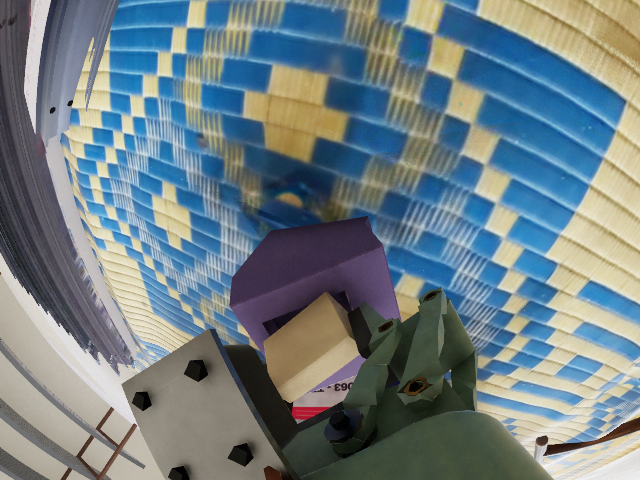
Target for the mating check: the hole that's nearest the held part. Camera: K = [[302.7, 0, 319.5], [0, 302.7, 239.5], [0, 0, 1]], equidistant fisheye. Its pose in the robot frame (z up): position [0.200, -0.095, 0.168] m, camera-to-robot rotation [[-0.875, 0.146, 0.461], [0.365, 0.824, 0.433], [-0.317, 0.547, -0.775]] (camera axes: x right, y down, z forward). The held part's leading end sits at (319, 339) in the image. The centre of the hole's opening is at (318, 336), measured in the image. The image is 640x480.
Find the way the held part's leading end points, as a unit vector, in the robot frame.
[0.57, 0.01, -0.82]
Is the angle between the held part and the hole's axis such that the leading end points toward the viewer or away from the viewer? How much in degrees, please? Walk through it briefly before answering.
If it were straight, the held part would be seen about 45° from end-on
It's seen about 42° from end-on
Its back end leans 45 - 42 = 3° toward the viewer, so its leading end points away from the viewer
Answer: Away, 3°
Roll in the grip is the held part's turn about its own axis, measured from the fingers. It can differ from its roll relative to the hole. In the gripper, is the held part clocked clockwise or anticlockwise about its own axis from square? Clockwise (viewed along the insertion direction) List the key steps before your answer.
Across its leading end, its midline runs from (290, 361) to (350, 314)
Square in the fingers, that would run from (287, 359) to (353, 317)
So it's rolled about 7° anticlockwise
Answer: Anticlockwise
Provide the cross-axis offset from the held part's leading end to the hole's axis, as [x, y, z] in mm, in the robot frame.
[0.3, -0.1, 0.2]
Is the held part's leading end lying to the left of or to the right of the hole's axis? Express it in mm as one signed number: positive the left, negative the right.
-0.4
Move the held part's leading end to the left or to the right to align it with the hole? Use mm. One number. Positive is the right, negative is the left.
-0.4
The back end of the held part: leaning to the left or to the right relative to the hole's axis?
Right
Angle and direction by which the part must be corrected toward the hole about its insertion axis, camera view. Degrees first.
19° clockwise
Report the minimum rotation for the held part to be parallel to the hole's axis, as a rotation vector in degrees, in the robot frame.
[-2, 4, -1]
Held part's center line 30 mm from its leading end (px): (333, 374)
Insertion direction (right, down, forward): [-0.20, -0.42, 0.89]
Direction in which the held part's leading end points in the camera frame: [-0.24, -0.36, 0.90]
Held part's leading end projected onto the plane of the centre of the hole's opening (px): (318, 336)
